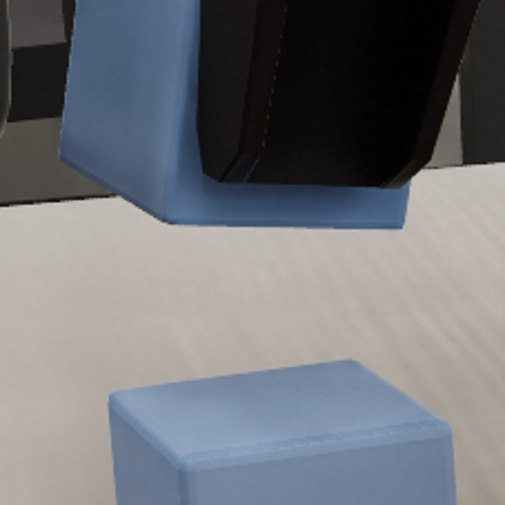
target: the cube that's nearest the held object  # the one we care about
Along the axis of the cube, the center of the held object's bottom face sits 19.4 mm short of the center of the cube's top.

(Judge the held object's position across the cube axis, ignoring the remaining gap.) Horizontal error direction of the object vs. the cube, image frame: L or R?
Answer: L

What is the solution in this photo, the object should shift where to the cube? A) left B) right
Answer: B

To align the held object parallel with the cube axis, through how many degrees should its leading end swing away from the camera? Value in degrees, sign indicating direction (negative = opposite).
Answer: -1

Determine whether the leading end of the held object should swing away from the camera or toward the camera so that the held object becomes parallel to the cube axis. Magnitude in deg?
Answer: Toward, 1°

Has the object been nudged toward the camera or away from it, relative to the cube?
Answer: Away from it

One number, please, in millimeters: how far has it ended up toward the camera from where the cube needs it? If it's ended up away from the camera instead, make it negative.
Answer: -15 mm

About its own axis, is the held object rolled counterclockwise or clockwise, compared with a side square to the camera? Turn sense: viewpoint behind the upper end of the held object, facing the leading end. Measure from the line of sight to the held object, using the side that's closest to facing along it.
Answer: Counterclockwise

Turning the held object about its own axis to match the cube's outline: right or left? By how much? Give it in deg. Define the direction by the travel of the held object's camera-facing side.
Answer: Left, 9°

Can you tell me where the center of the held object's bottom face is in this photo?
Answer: (228, 193)

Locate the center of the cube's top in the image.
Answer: (273, 403)

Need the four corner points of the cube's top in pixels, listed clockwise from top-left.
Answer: (103, 388), (359, 354), (454, 419), (178, 457)

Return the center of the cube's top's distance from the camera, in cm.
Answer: 33.0 cm

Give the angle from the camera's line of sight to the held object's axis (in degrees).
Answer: 78°

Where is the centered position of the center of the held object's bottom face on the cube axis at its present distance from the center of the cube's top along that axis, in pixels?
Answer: (263, 221)

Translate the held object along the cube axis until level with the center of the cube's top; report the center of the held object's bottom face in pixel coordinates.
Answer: (238, 368)
